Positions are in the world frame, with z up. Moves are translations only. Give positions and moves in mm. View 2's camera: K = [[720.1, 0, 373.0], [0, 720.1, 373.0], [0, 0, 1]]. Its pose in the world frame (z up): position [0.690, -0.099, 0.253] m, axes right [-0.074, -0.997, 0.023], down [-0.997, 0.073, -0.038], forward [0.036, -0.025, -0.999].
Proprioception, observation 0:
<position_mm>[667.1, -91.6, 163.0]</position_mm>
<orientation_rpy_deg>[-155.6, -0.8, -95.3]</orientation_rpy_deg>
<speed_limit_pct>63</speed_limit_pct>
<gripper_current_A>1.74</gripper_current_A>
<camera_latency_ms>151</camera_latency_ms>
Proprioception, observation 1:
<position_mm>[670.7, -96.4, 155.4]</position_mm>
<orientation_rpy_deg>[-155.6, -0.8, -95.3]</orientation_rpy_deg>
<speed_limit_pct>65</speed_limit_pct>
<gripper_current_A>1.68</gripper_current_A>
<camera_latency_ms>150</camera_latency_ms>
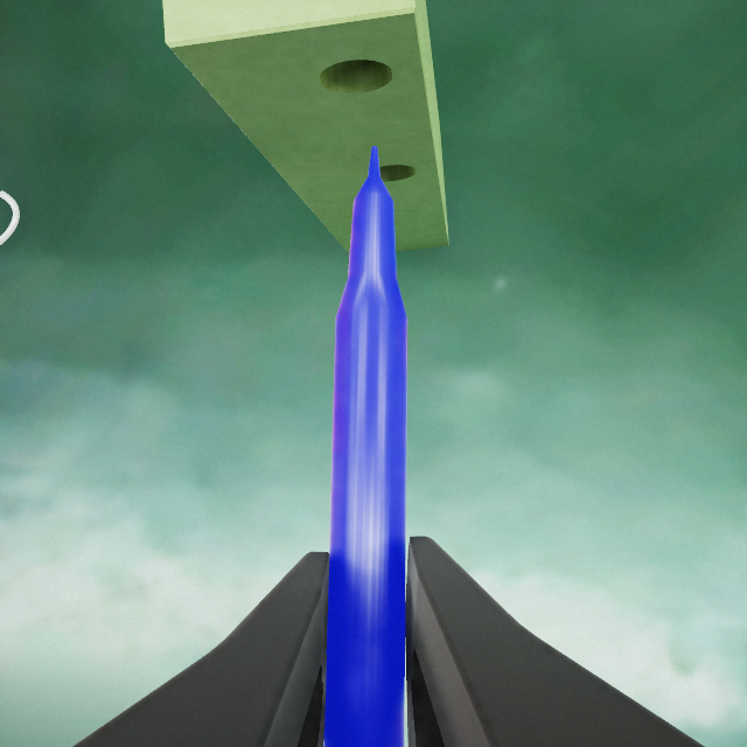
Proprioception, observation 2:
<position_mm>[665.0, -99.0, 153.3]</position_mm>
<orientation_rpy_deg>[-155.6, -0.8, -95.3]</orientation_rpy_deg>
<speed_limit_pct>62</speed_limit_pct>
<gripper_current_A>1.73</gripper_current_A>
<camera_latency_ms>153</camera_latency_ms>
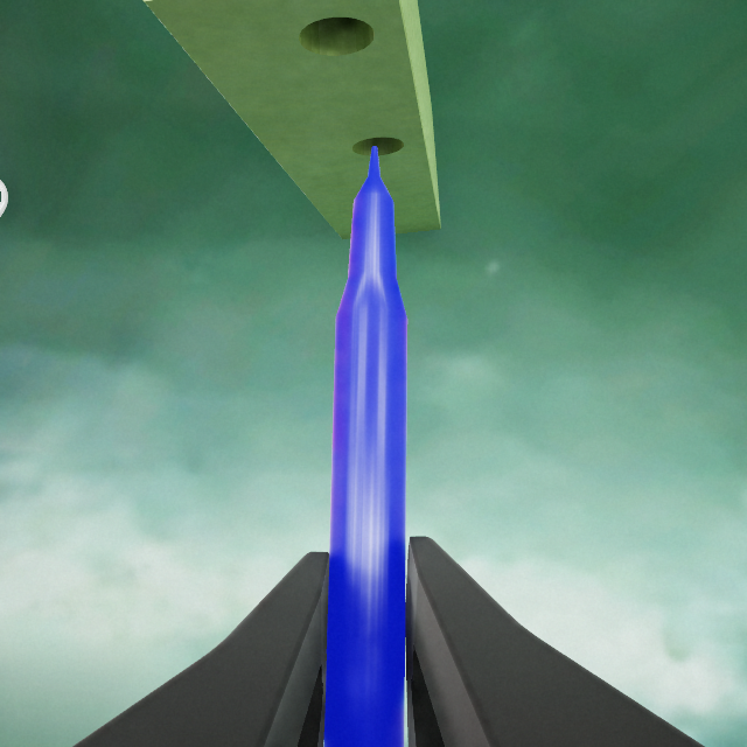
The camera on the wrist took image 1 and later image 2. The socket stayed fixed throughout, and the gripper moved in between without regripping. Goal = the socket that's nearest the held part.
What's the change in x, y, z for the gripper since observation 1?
[-5.7, -2.6, -2.1]

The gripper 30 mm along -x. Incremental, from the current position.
[-30.0, 0.0, 0.0]
